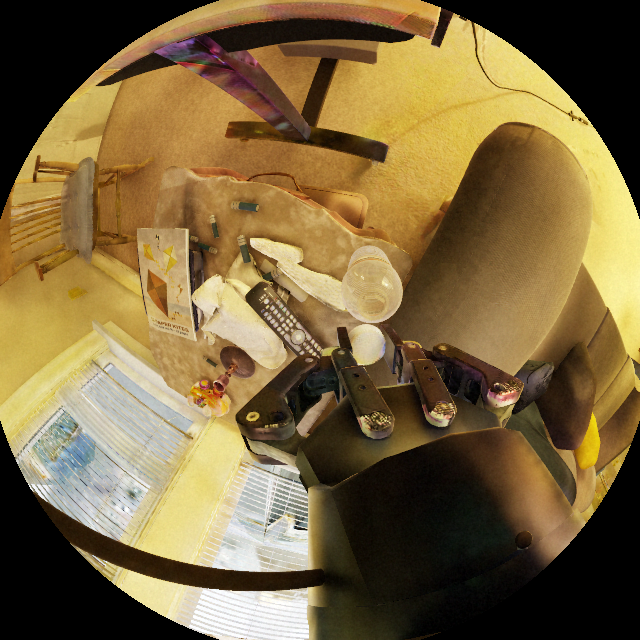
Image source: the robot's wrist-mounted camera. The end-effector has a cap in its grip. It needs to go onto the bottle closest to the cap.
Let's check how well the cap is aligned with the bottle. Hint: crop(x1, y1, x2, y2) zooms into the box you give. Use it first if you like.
crop(310, 270, 410, 370)
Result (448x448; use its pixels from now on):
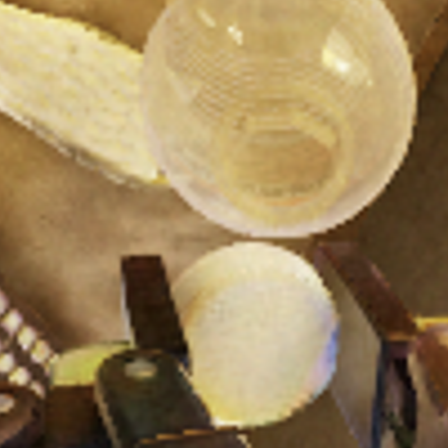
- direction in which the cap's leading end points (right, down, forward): [-0.01, -0.35, 0.94]
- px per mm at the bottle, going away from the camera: 4.8
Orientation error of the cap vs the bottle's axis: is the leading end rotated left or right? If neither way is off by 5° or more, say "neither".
left
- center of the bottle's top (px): [284, 176]
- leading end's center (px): [244, 323]
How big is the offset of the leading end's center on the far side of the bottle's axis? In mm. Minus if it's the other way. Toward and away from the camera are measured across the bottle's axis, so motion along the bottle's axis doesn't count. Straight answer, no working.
10.9
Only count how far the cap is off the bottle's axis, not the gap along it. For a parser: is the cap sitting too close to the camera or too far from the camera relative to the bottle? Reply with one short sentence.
It is too far from the camera.
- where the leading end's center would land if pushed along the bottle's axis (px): [246, 228]
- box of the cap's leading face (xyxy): [158, 243, 328, 399]
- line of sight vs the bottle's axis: 23.4°
